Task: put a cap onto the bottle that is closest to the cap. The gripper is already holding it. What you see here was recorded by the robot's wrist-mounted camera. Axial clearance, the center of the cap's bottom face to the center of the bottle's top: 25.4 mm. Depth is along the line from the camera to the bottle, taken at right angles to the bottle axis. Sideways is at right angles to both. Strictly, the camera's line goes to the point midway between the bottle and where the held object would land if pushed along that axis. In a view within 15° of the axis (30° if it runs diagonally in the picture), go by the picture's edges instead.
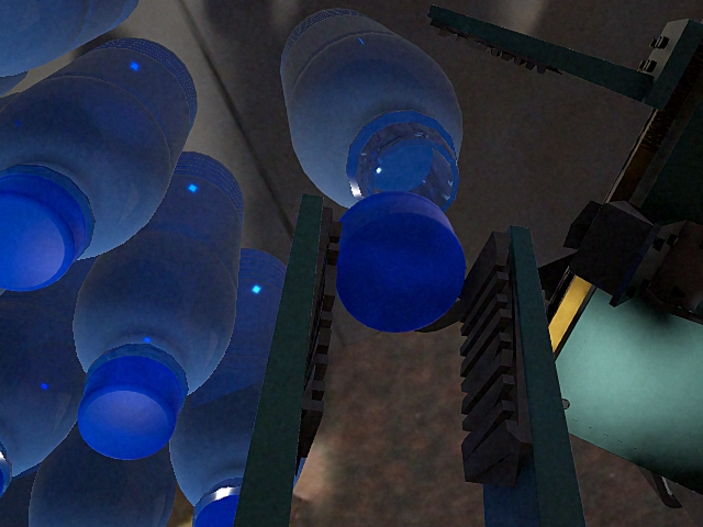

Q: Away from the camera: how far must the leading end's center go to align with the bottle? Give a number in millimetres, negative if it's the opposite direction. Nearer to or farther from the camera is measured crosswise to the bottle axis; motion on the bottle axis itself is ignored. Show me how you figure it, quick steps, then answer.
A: Leading end at x=391, y=251, bottle at x=414, y=184
Gap along the axis ≈ 25.4 mm
Pushed straight on, it lands at x=374, y=212
Its miss has a component of 6.0 px away from the camera
Scale that way ≈ 3.56 px/mm
Offset = 6.0 / 3.56 = 1.7 mm
Answer: -1.7
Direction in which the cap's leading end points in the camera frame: [-0.11, -0.44, 0.89]
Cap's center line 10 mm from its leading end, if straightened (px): x=399, y=269
